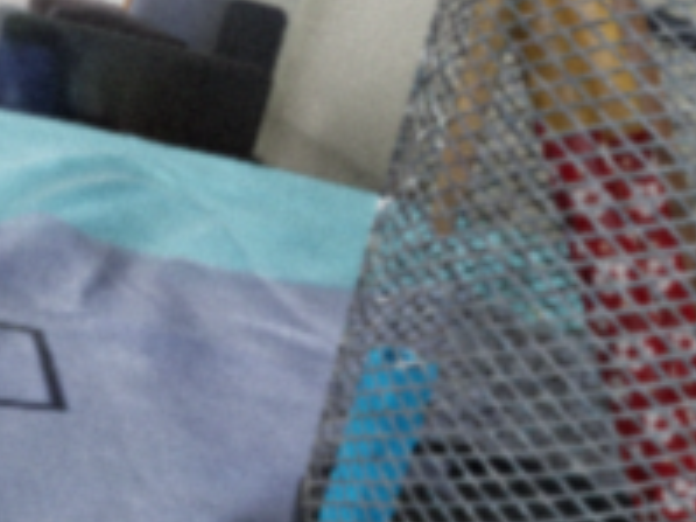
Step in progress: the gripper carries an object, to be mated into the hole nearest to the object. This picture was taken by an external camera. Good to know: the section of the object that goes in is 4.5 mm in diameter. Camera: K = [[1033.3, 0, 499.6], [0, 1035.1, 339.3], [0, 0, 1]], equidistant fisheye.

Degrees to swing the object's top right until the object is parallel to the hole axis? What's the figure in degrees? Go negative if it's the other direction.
4
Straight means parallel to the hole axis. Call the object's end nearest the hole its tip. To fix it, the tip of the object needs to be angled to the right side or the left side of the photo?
It needs to be angled to the left side.
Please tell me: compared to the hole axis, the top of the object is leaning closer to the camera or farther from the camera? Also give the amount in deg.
Farther, 1°
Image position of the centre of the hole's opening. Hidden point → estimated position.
(404, 359)
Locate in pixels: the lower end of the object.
(439, 236)
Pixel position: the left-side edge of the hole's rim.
(384, 353)
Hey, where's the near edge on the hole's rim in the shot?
(402, 365)
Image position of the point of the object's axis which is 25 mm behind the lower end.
(483, 58)
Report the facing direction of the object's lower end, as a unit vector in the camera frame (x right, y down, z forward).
[-0.25, 0.94, 0.22]
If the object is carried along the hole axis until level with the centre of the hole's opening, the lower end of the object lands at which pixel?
(400, 358)
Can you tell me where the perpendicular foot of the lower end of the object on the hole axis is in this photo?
(442, 238)
